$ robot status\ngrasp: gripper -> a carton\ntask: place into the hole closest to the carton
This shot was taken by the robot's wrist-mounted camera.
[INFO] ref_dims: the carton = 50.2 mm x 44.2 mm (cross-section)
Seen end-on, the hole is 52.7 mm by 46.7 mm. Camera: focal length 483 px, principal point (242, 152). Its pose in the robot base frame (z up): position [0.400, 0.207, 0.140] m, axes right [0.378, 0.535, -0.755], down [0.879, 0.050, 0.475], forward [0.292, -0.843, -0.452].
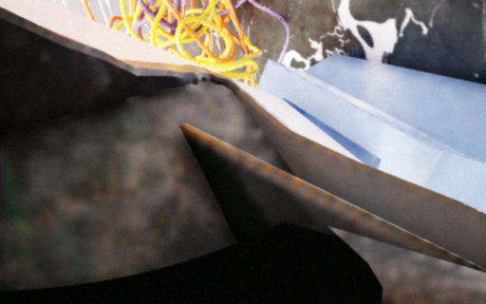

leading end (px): (286, 189)
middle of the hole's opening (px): (295, 190)
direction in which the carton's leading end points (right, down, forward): [0.81, 0.26, 0.52]
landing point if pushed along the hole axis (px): (295, 190)
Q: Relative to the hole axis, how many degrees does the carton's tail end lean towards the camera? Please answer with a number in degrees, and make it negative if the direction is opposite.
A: 0
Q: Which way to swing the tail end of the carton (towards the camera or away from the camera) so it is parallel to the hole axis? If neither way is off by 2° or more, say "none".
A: none
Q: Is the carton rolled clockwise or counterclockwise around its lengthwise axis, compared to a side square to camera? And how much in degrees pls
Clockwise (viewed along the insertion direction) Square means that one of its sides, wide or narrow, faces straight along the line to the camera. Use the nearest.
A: clockwise, 21°
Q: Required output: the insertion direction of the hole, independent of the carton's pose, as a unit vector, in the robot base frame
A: [0.63, 0.00, -0.78]
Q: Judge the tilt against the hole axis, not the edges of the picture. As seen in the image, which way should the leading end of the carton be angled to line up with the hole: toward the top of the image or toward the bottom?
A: top
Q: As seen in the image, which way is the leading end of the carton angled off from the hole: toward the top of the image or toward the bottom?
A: bottom
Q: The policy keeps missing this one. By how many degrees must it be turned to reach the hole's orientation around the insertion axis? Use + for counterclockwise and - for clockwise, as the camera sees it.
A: 3°
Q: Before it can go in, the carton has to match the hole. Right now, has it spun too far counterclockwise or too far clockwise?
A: clockwise
